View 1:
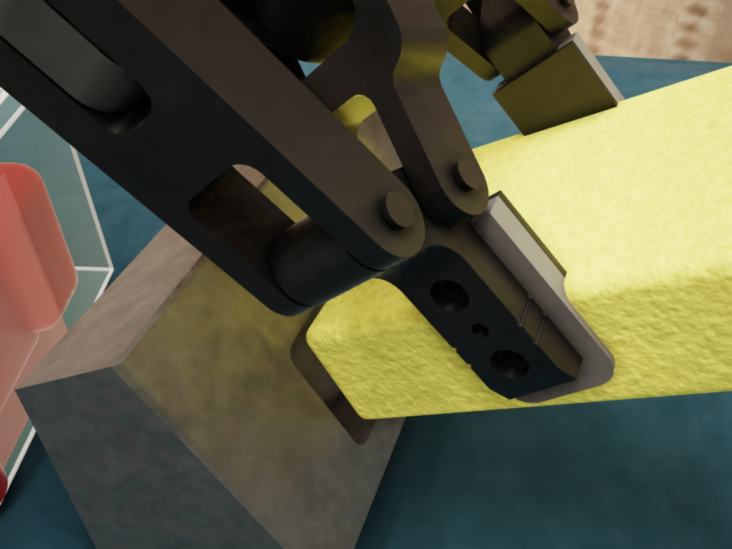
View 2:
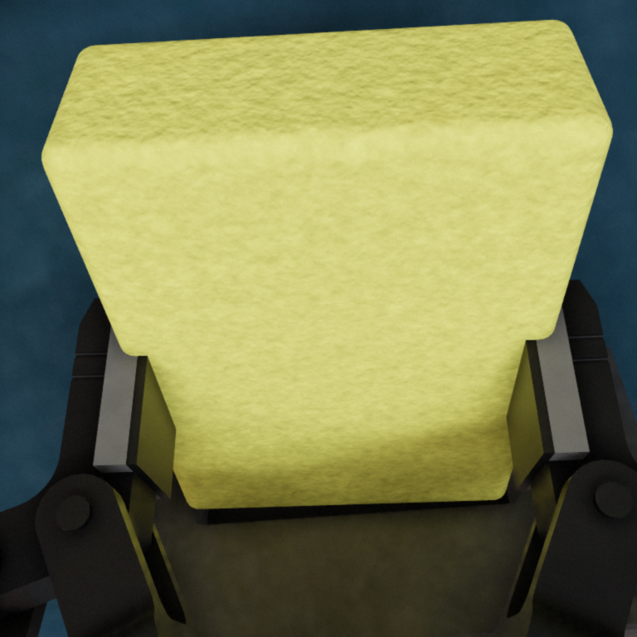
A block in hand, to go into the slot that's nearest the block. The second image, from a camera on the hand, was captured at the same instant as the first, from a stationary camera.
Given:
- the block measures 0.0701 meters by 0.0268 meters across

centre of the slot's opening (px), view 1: (382, 293)
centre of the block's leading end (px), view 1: (387, 282)
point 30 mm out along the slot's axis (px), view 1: (488, 266)
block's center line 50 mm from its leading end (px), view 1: (580, 240)
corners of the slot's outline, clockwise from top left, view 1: (397, 165), (449, 250), (362, 451), (285, 354)
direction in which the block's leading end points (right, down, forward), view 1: [-0.79, 0.18, 0.59]
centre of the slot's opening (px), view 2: (351, 452)
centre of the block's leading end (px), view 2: (343, 455)
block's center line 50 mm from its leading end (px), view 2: (335, 316)
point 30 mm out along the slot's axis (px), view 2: (343, 380)
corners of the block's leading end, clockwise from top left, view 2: (200, 412), (486, 402), (504, 502), (189, 512)
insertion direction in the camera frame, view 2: [0.09, 0.62, 0.78]
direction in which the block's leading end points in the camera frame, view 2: [0.06, 0.64, 0.77]
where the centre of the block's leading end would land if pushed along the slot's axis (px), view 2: (344, 459)
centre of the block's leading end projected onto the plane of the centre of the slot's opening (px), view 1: (380, 283)

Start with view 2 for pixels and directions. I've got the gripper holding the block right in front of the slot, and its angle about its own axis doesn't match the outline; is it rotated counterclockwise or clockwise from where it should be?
It's rotated 2° clockwise from where it should be.

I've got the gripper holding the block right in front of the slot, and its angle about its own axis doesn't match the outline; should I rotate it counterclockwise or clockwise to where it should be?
Rotate it 2° counterclockwise.

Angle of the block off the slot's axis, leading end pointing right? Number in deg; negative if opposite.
-2

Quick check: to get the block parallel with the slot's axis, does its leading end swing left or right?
right

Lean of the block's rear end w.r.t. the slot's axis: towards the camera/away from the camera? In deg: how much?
away, 1 degree

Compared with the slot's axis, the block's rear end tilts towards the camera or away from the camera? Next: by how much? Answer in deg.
away, 1 degree

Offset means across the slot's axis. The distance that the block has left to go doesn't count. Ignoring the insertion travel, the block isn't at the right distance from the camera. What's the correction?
Move it farther from the camera.
